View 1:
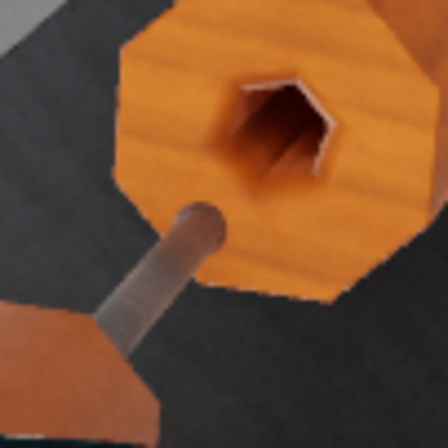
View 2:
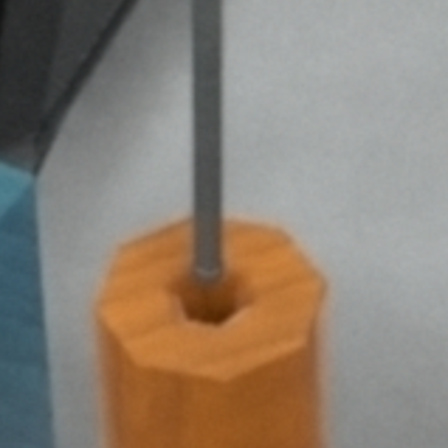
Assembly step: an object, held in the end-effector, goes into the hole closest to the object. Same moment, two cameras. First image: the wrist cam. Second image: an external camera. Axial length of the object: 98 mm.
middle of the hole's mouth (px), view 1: x=273, y=136
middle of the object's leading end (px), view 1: x=205, y=223
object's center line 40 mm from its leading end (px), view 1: x=63, y=390
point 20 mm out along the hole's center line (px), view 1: x=195, y=219
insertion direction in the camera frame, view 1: [0.27, -0.25, 0.93]
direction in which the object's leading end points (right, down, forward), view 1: [0.20, -0.19, 0.96]
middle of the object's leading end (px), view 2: x=208, y=282
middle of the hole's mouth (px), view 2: x=210, y=293
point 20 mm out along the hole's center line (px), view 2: x=205, y=150
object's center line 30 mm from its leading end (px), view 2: x=207, y=40
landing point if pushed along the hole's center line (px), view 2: x=209, y=330
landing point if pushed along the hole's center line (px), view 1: x=232, y=194
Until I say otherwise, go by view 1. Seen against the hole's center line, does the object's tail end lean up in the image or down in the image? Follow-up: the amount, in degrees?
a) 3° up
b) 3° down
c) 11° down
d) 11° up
a
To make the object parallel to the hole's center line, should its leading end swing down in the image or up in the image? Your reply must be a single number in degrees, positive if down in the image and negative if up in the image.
-3
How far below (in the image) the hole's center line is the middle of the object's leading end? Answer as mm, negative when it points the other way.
+4.2
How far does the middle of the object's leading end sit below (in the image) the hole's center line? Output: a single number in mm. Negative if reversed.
+4.2
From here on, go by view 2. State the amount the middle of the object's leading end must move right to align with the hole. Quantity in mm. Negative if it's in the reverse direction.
+0.2
